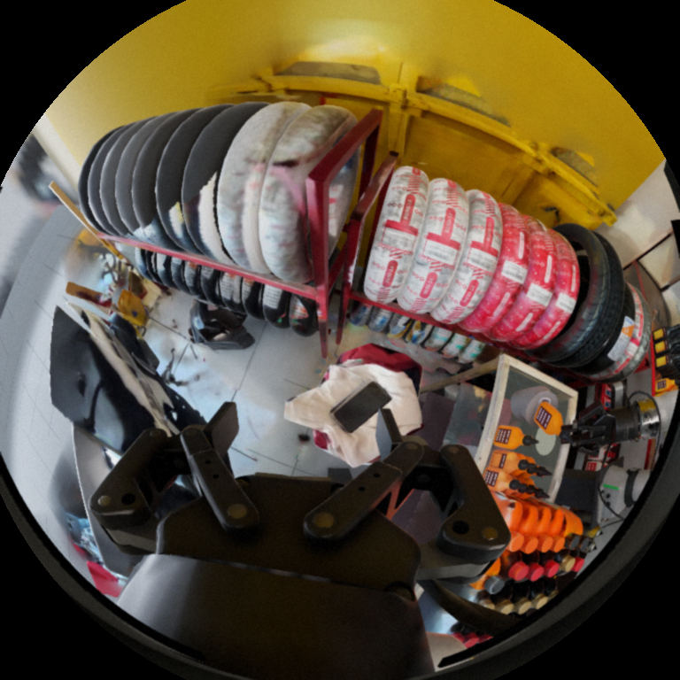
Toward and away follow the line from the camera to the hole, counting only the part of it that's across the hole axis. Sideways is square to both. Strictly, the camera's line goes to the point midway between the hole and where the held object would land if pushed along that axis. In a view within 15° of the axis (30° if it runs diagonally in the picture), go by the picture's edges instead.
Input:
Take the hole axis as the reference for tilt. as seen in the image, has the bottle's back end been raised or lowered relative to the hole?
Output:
it's been raised.
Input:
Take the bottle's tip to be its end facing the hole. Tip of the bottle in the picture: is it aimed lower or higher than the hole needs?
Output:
lower
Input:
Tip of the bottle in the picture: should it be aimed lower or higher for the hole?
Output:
higher
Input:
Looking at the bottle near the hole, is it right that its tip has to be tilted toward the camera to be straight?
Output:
No
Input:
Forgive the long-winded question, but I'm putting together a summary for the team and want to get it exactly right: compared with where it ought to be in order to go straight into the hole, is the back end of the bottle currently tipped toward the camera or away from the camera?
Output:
Away
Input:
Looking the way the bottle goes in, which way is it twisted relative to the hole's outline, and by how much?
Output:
Clockwise, 7°
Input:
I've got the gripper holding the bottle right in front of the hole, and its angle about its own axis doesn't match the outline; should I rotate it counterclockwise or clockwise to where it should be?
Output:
Rotate it 7° counterclockwise.
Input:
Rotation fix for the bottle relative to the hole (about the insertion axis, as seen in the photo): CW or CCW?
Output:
CCW
